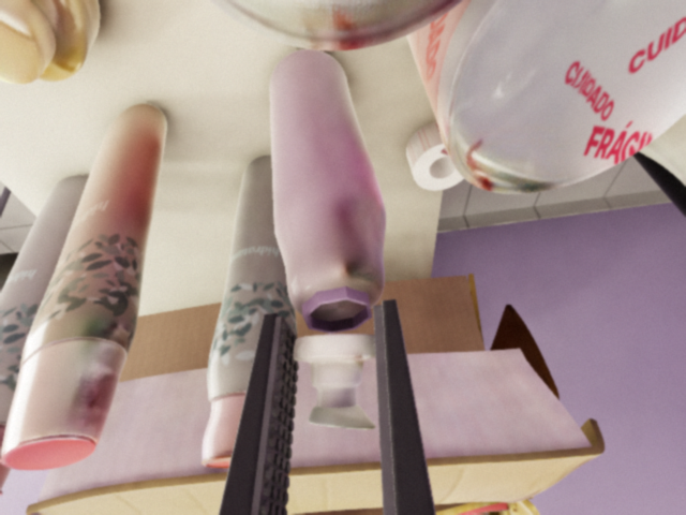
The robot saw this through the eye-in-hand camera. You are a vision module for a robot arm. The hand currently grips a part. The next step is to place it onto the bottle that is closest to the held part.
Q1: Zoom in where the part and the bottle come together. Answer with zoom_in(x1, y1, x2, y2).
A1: zoom_in(230, 270, 410, 450)
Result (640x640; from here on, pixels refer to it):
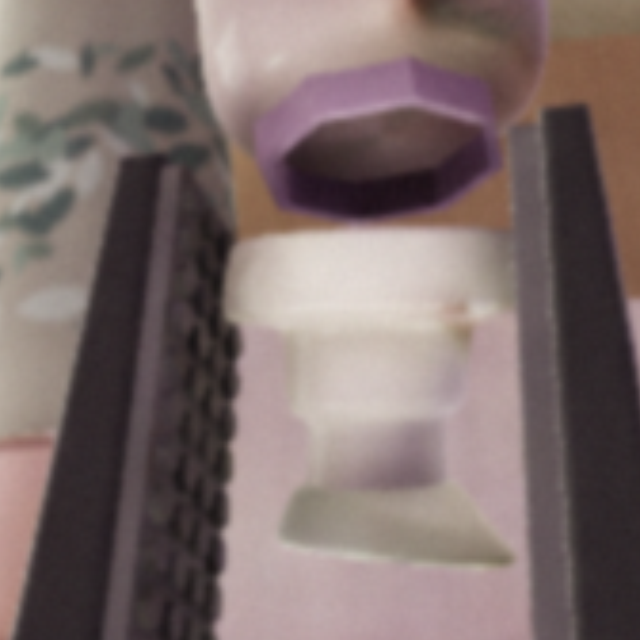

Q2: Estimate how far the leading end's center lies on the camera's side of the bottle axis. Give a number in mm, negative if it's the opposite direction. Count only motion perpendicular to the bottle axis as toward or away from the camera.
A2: 0

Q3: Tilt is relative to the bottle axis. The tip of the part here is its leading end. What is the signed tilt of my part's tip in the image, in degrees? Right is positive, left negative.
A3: 5°

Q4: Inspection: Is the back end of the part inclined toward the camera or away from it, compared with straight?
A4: The back end is inclined 20° away from the camera.

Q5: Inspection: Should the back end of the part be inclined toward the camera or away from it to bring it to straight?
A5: The back end should be inclined 20° toward the camera.
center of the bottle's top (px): [384, 167]
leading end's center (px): [385, 238]
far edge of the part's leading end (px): [392, 253]
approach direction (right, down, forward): [-0.11, -0.79, 0.60]
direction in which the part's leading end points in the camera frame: [-0.03, -0.96, 0.29]
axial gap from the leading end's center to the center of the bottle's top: 8 mm
